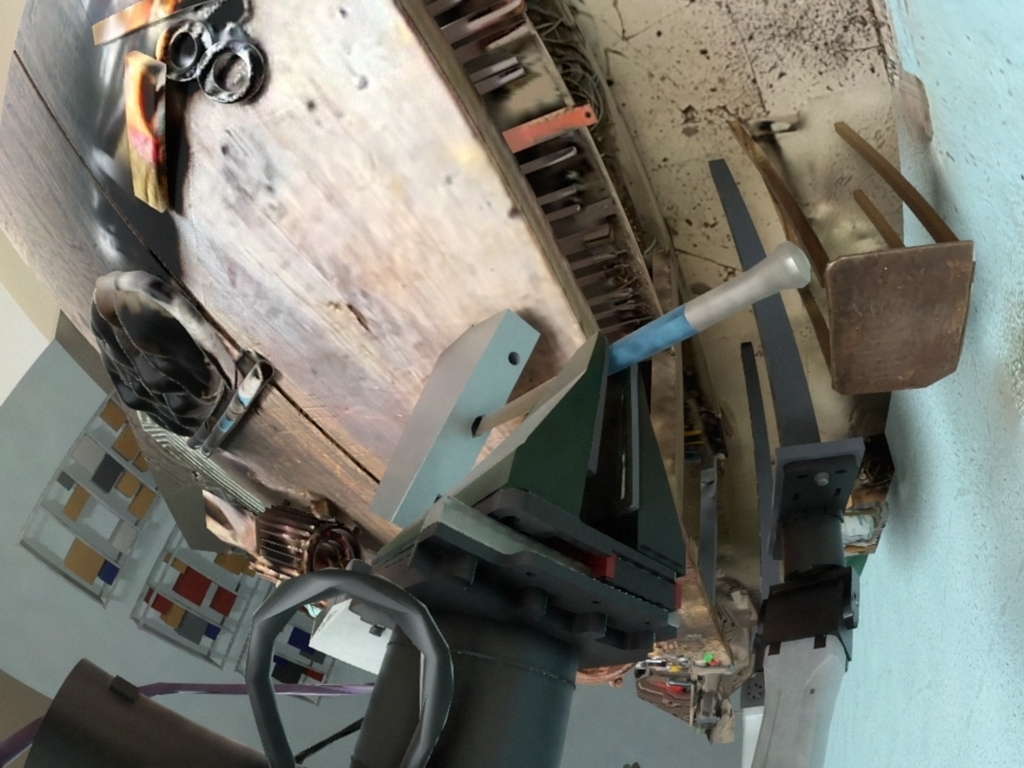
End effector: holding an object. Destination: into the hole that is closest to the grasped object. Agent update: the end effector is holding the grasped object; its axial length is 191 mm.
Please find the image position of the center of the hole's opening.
(478, 426)

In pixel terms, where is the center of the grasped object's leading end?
(478, 427)

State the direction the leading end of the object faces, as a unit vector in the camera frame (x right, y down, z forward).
[-0.50, 0.30, 0.81]

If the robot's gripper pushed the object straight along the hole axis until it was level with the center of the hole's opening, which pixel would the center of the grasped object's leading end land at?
(476, 427)

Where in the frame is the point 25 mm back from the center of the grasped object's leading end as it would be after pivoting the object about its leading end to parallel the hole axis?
(501, 424)

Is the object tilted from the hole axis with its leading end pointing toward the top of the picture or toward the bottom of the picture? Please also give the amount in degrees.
10° down

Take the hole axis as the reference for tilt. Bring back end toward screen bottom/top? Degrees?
Toward screen bottom, 10°

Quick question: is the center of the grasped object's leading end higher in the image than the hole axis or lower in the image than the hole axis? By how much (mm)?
1 mm lower

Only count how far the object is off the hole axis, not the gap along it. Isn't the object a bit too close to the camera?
Yes

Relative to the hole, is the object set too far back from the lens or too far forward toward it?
Too far forward toward the lens, 2 mm.
